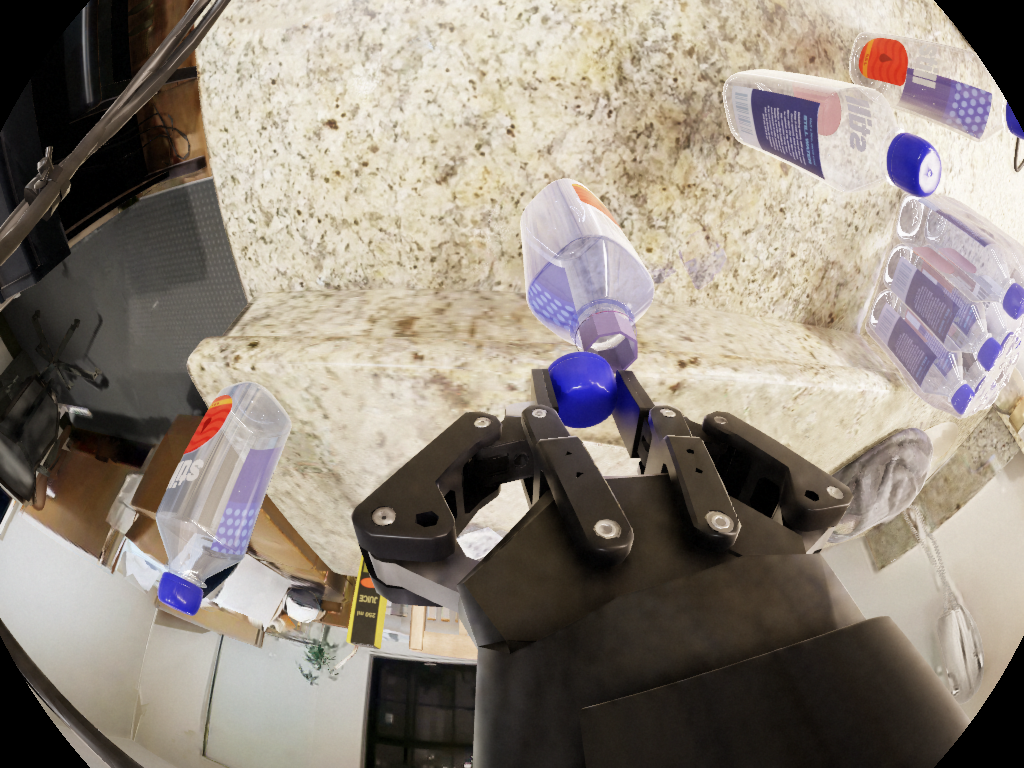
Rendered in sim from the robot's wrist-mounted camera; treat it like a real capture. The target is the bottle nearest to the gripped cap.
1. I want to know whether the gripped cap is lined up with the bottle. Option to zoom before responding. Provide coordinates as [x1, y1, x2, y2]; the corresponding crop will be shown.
[480, 250, 670, 440]
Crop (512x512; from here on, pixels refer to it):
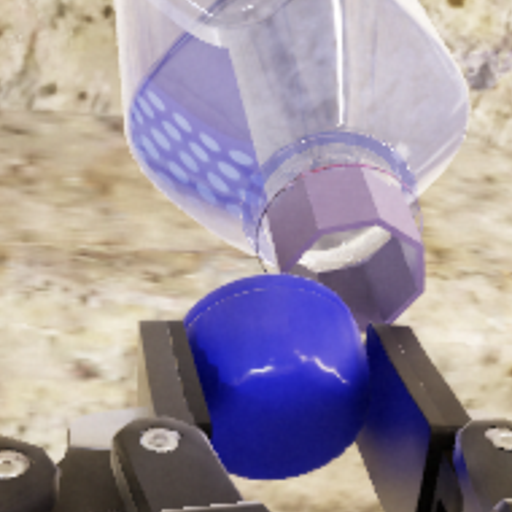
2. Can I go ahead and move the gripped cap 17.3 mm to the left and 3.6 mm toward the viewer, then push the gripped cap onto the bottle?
No. That move goes the wrong way. Move the gripped cap 17.3 mm to the right and 3.6 mm toward the viewer. Then slide it straight on.
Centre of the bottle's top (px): (354,281)
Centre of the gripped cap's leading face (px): (263,340)
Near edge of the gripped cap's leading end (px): (243,272)
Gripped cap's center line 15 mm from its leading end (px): (276,404)
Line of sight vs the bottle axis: 42 deg
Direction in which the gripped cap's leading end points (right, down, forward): [-0.01, -0.69, 0.72]
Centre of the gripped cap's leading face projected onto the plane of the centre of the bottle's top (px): (259,321)
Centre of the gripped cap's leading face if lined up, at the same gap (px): (359,300)
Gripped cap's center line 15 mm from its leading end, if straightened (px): (275,404)
